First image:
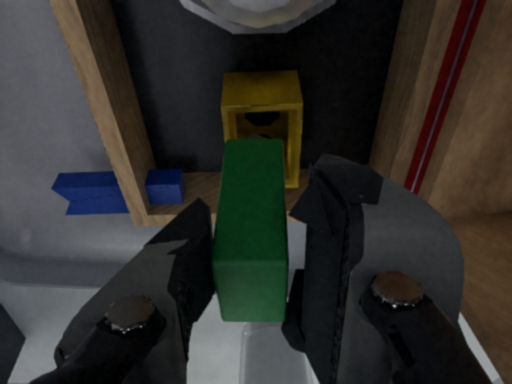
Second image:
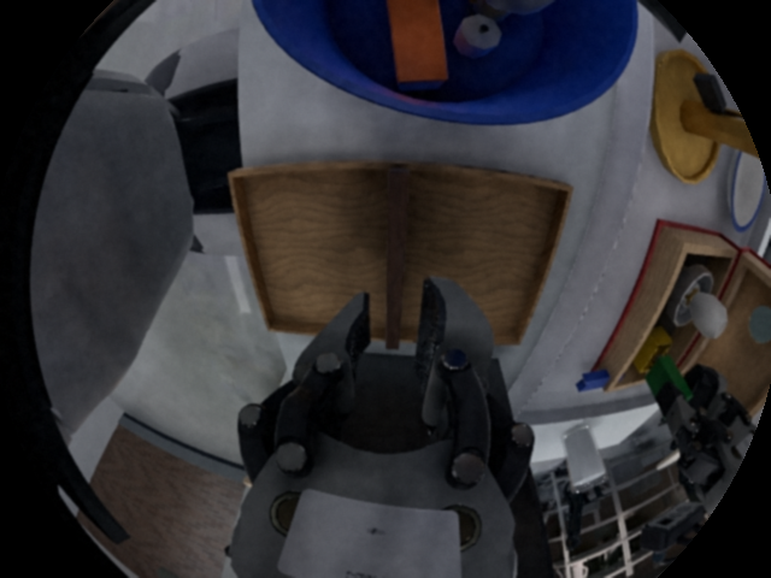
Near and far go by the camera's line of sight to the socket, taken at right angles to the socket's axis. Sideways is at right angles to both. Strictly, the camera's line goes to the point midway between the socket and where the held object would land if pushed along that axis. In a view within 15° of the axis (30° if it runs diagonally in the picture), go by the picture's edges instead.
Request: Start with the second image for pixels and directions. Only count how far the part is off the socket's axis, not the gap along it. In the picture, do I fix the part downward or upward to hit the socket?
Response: Fix it upward in the picture.
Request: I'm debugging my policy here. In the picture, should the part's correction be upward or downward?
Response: Upward
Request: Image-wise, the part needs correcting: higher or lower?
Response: Higher
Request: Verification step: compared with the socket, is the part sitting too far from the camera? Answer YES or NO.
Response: NO
